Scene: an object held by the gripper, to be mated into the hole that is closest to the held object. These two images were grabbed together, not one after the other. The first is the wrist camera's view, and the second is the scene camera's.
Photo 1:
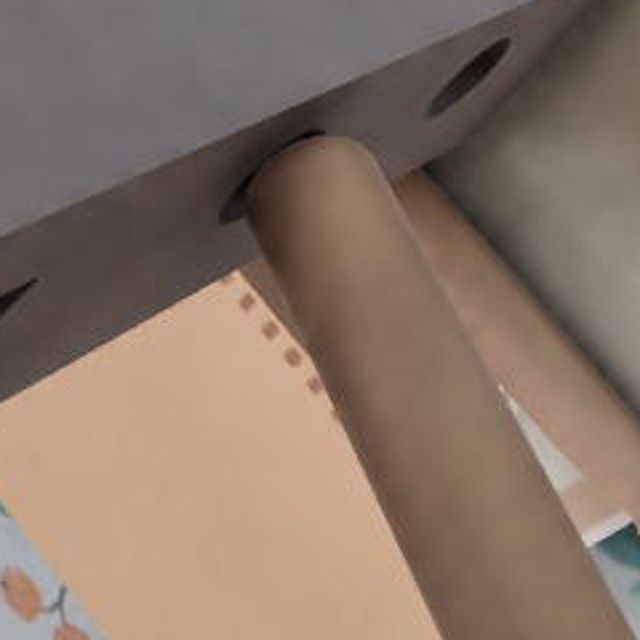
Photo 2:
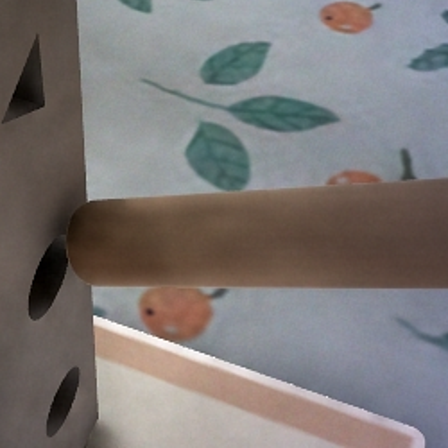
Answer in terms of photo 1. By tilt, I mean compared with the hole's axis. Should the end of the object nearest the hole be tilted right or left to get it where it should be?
left
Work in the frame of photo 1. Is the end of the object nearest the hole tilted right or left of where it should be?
right
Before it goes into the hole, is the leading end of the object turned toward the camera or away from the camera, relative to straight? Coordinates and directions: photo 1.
away
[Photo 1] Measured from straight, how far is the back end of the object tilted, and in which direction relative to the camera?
22°, toward the camera
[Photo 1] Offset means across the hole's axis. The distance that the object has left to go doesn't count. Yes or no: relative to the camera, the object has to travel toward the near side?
No
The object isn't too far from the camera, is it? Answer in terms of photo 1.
No, it isn't.
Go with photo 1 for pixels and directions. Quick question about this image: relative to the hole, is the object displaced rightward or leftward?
It's displaced rightward.
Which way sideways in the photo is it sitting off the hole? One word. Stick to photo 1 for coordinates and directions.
right
